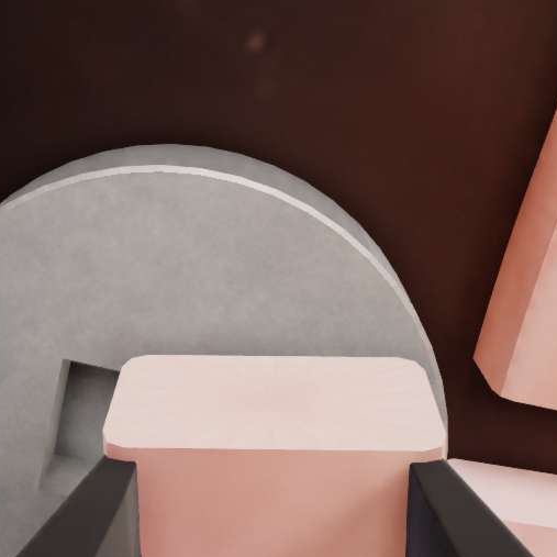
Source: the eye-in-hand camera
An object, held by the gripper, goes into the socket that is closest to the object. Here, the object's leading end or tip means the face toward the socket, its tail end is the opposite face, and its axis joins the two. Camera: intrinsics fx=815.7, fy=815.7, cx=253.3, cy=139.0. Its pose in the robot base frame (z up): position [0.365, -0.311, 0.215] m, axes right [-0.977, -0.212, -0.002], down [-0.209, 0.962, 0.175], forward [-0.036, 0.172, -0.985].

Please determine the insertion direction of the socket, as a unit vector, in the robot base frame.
[0.00, 0.00, -1.00]

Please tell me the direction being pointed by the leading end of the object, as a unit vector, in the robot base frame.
[0.01, -0.11, -0.99]

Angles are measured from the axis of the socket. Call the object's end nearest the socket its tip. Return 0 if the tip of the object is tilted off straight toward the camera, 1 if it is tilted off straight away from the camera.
0

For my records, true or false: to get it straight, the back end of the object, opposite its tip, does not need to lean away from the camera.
True

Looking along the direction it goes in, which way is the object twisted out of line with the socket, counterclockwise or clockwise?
It's twisted 13° counterclockwise out of line.

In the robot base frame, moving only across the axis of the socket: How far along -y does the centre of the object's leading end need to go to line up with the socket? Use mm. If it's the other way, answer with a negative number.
-23.4

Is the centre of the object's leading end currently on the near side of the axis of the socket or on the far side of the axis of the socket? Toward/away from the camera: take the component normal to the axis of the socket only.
near side

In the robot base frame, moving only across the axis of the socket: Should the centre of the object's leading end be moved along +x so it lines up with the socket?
yes
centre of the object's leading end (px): (273, 433)
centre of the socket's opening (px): (160, 447)
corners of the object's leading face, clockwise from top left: (129, 354), (416, 351), (409, 507), (140, 509)
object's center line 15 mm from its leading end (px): (274, 513)
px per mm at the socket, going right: 5.7
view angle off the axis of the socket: 31°
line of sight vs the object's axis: 36°
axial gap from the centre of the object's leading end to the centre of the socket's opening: 29.7 mm
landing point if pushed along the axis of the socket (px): (269, 342)
